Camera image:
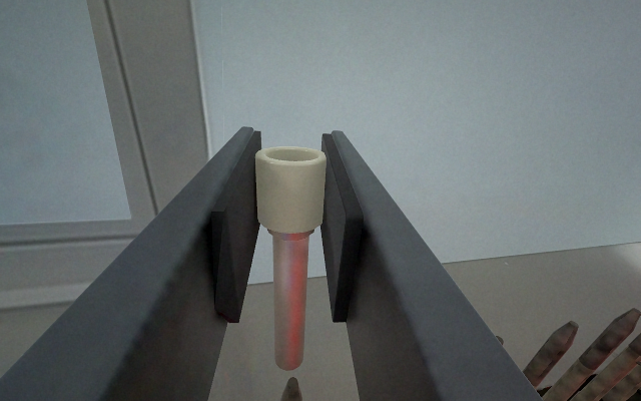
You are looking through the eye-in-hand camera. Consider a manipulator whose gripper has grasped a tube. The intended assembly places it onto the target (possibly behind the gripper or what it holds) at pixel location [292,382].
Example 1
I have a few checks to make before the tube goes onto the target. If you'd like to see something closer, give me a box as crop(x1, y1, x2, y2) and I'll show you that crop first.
crop(230, 291, 340, 401)
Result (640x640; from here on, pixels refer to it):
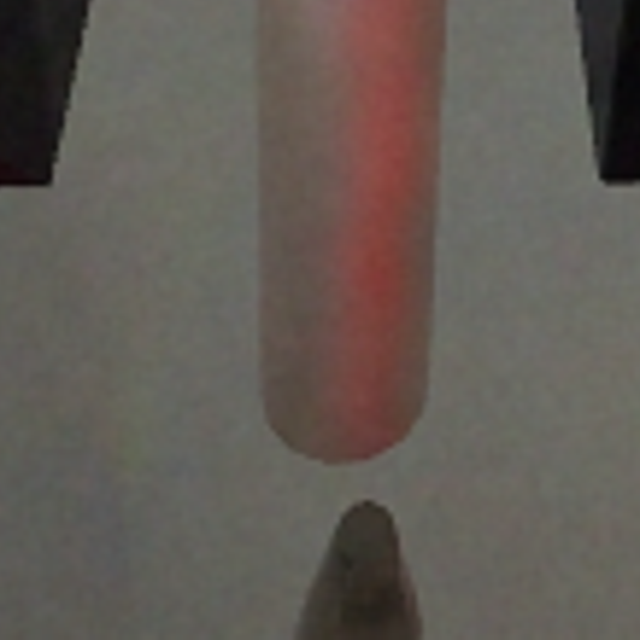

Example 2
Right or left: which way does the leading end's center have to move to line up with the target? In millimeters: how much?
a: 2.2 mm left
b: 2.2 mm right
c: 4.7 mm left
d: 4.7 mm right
b

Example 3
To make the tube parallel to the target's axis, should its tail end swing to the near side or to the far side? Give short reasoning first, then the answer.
If it were straight, the tube would be seen about 32° from end-on
It's seen about 37° from end-on
Its tail end leans 37 - 32 = 5° to the far side, so its leading end points to the near side
Answer: Near side

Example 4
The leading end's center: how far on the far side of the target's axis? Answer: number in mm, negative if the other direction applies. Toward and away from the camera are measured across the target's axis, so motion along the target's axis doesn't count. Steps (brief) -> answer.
Leading end at [345, 382], target at [366, 531]
Gap along the axis ≈ 1.7 mm
Pushed straight on, it lands at [344, 397]
Its miss has a component of 133.7 px to the far side
Scale that way ≈ 14.69 px/mm
Offset = 133.7 / 14.69 = 9.1 mm
Answer: +9.1

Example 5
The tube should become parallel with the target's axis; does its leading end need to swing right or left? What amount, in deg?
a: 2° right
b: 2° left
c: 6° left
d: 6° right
b
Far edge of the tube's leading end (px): [351, 308]
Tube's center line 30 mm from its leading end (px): [350, 64]
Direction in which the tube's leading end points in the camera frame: [-0.06, 0.92, 0.39]
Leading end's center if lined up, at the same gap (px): [368, 517]
